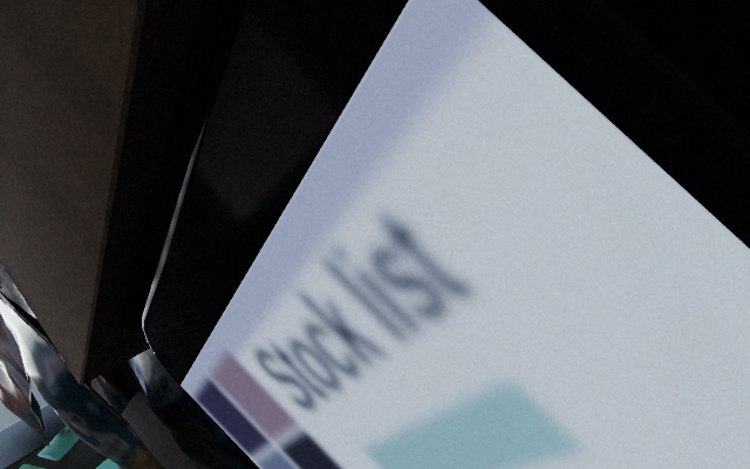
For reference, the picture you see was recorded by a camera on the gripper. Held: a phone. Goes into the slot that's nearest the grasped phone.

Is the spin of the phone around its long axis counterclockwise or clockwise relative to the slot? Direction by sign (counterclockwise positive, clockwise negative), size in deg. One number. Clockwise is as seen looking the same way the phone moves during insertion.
0.6
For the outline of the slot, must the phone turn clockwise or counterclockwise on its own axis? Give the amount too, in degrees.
0.6 degrees clockwise
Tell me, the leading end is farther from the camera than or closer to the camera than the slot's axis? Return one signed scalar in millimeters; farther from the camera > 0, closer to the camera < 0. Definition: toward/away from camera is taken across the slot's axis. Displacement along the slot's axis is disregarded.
-2.7
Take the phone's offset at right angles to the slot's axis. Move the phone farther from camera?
Yes
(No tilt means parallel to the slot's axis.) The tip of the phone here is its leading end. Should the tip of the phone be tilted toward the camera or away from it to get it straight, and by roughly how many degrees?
Away from the camera, 4.0°
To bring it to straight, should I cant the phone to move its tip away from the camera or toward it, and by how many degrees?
Tip away from the camera, 4.0°
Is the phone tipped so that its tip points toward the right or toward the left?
Its tip points toward the left.
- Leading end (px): [200, 187]
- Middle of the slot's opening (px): [193, 185]
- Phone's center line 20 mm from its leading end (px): [323, 311]
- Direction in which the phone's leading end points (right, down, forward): [-0.71, -0.70, 0.06]
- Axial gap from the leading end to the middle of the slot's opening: 2.2 mm
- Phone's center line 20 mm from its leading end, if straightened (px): [307, 325]
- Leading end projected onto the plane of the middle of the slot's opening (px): [189, 173]
